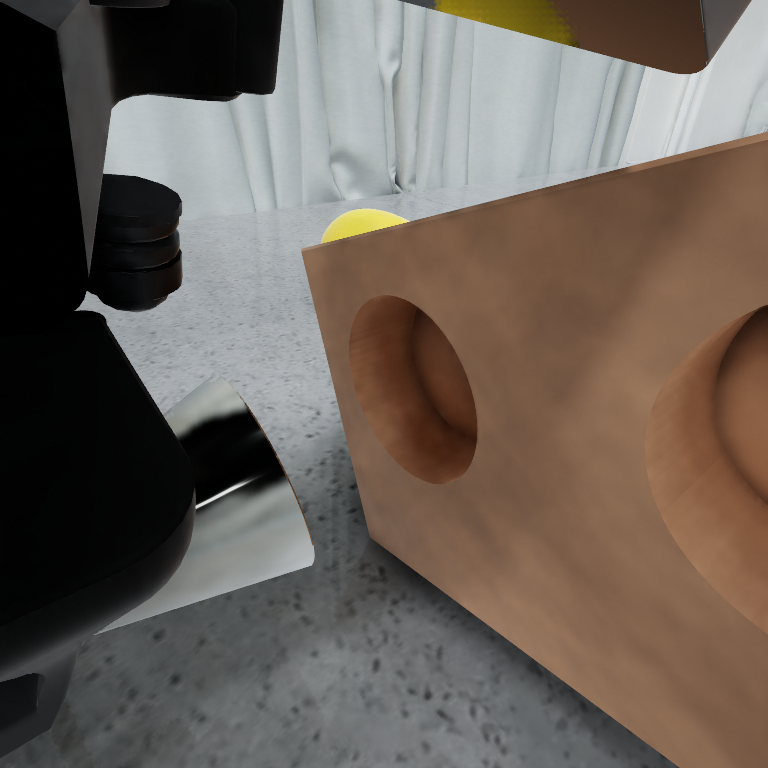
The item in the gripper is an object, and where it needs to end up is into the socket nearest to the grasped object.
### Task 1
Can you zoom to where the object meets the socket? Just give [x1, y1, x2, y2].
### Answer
[90, 160, 520, 590]
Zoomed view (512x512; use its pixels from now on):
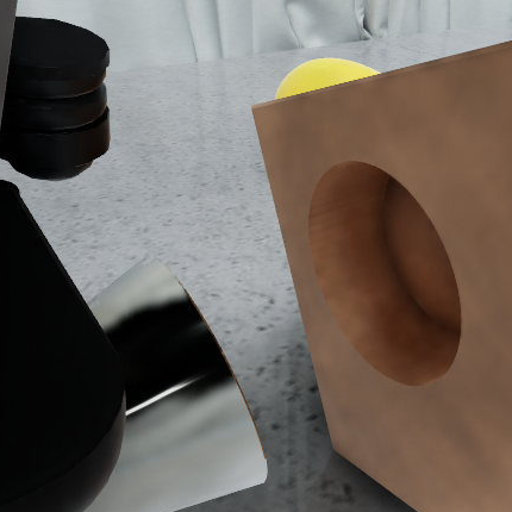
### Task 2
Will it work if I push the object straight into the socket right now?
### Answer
No. Tilt the object's back end 4° up in the image and 3° toward the camera, pivoting on its leading end. Shift the object 2.7 mm up in the image and 8.4 mm toward the camera. Then slide it straight in.
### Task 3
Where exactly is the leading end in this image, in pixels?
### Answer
x=202, y=369
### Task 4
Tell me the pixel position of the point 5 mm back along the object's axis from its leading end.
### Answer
x=173, y=384
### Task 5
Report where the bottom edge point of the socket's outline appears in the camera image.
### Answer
x=421, y=386
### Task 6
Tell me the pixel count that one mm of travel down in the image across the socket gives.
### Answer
5.4
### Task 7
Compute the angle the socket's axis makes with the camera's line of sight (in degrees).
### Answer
58°
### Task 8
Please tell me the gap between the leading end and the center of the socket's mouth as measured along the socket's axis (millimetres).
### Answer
32.9 mm
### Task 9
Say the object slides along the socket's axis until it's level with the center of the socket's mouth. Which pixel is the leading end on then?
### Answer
x=358, y=299
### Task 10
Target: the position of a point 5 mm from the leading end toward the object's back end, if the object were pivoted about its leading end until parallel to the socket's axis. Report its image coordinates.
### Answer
x=173, y=382
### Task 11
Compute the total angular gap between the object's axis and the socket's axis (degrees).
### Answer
5°
